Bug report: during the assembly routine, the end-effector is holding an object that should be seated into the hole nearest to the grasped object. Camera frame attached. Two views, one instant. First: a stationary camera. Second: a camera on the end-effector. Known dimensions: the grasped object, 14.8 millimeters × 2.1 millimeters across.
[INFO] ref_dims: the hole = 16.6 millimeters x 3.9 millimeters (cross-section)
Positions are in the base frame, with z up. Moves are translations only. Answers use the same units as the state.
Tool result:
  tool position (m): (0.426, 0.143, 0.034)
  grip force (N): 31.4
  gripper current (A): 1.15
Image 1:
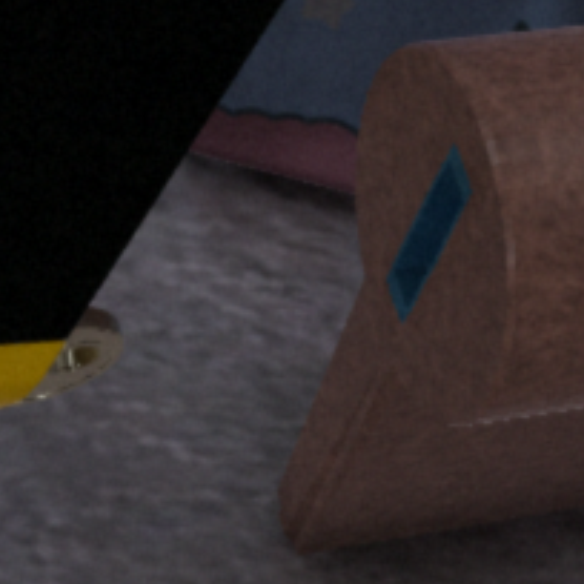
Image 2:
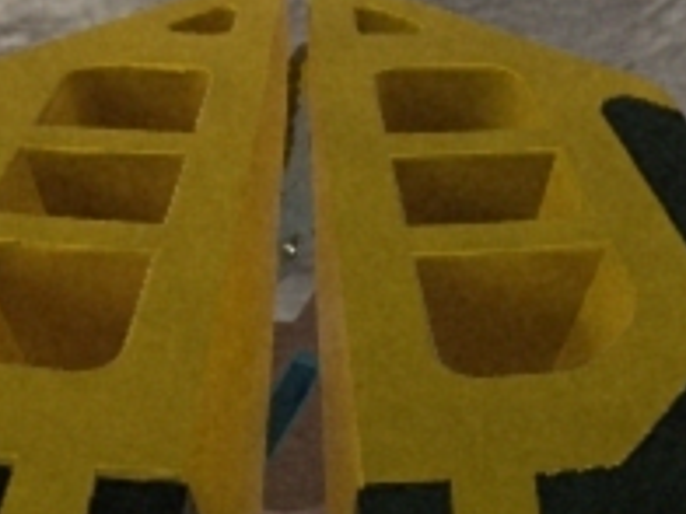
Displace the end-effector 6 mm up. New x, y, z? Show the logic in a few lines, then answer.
Now at (0.426, 0.143, 0.034)
Move by (0.000, 0.000, 0.006)
x: 0.426 + 0.000 = 0.426
y: 0.143 + 0.000 = 0.143
z: 0.034 + 0.006 = 0.040
Answer: (0.426, 0.143, 0.040)
